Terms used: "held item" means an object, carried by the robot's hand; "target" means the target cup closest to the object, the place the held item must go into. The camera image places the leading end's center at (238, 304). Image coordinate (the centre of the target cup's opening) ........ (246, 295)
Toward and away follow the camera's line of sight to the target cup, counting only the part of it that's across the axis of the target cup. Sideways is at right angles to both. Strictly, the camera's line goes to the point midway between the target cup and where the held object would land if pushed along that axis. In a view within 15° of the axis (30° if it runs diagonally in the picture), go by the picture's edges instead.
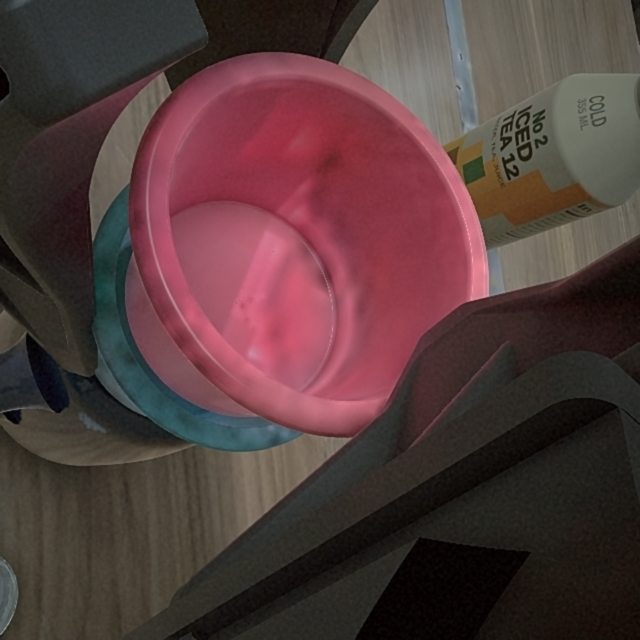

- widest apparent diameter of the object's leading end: 228 px
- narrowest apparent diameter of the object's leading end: 201 px
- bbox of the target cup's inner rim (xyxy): [115, 170, 351, 426]
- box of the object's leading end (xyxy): [123, 199, 336, 417]
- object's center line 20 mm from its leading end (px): (275, 277)
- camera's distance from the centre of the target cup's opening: 16.2 cm
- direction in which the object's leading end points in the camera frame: [-0.48, 0.26, 0.84]
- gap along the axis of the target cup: 6.5 mm
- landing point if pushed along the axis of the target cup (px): (226, 309)
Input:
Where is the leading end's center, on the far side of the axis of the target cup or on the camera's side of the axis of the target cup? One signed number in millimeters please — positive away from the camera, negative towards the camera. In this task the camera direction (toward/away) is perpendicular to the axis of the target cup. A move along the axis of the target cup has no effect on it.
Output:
-6.8
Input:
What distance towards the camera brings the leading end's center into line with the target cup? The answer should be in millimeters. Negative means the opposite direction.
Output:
-6.8
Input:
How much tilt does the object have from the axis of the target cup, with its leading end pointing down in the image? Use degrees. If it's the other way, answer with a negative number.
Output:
6
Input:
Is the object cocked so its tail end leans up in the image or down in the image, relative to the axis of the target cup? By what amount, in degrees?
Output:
6 degrees up
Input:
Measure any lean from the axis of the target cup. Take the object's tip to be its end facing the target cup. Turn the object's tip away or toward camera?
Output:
toward
